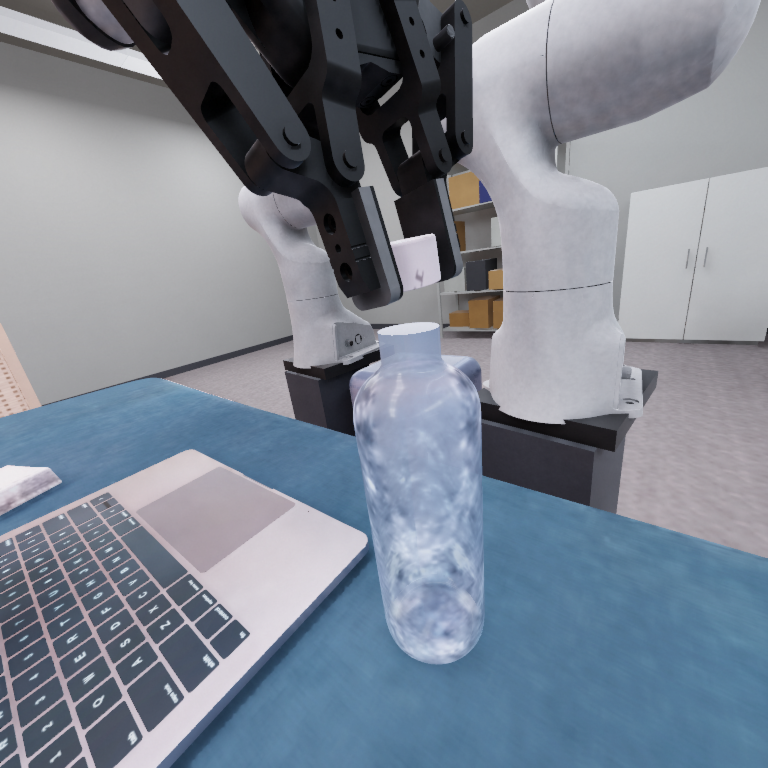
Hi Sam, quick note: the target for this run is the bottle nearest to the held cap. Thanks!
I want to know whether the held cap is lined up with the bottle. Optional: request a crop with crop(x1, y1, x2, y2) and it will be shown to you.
crop(340, 210, 480, 350)
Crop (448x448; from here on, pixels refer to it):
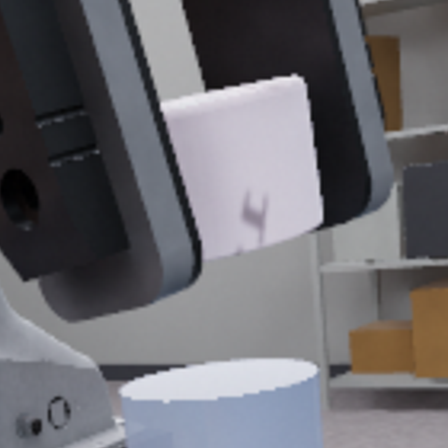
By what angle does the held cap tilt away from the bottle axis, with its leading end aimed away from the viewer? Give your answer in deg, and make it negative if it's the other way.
5
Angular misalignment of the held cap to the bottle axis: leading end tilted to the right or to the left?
right
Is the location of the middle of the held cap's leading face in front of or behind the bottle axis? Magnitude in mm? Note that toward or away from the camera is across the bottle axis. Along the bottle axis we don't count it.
Can't tell exactly from this view: somewhere between 3.0 mm behind and 13.0 mm behind. A closer look or another angle would help.
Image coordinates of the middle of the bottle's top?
(218, 378)
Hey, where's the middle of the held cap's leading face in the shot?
(199, 243)
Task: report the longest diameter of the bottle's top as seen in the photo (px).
198 px
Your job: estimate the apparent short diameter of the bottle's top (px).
35 px
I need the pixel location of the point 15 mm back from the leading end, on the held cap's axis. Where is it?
(178, 121)
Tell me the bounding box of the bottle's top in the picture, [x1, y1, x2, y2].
[121, 359, 318, 401]
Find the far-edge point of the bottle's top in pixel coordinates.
(216, 362)
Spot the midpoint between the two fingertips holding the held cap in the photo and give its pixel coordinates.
(217, 209)
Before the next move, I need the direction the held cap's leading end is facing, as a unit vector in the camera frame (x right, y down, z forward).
[0.20, 0.90, 0.39]
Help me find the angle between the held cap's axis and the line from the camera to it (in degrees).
82 degrees
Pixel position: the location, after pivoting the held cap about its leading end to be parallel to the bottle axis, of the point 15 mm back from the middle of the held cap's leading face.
(187, 120)
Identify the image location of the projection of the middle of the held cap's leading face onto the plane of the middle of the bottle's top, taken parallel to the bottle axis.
(213, 373)
